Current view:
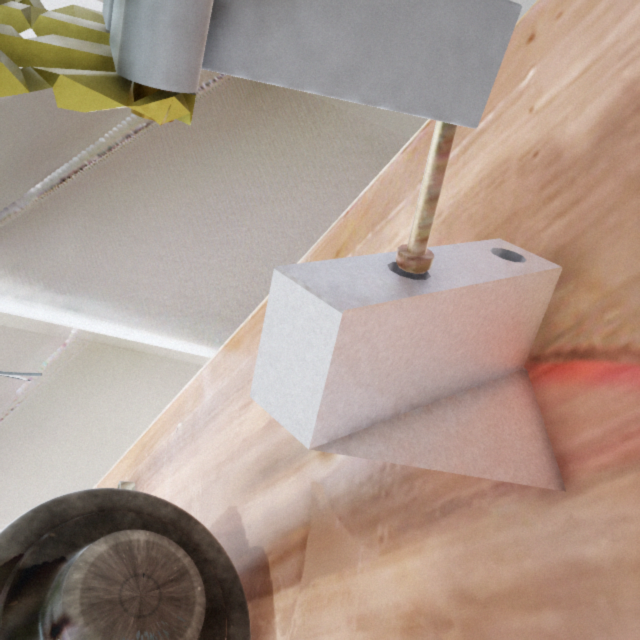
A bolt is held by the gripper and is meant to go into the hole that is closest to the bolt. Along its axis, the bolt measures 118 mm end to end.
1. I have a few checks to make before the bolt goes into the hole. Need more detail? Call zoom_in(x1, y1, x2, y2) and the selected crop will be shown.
zoom_in(320, 130, 500, 310)
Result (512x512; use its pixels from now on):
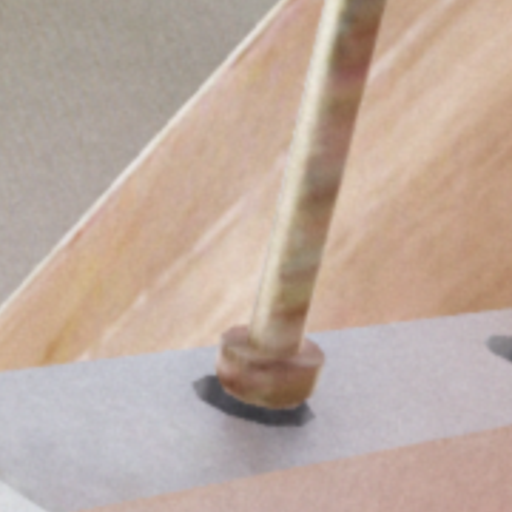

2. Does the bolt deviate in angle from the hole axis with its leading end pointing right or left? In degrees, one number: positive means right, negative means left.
2

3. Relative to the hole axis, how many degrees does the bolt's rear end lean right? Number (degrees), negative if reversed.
-2

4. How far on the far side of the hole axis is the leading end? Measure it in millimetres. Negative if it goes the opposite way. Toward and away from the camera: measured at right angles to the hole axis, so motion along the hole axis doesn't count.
1.8

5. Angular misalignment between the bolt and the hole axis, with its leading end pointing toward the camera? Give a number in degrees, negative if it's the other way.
-4

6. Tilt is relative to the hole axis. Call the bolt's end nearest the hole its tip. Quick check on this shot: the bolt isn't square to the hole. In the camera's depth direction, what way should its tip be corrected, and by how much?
Toward the camera, 4°

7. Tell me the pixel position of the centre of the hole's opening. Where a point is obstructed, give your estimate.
(253, 400)

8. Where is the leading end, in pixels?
(262, 390)

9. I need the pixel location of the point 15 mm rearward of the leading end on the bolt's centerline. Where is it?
(303, 219)

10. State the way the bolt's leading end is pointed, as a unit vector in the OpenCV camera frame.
[-0.15, 0.86, 0.48]

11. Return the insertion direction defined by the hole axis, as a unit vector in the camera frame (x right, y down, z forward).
[-0.20, 0.88, 0.43]

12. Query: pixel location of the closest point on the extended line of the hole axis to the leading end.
(254, 395)

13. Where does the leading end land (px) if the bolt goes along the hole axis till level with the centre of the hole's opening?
(261, 394)
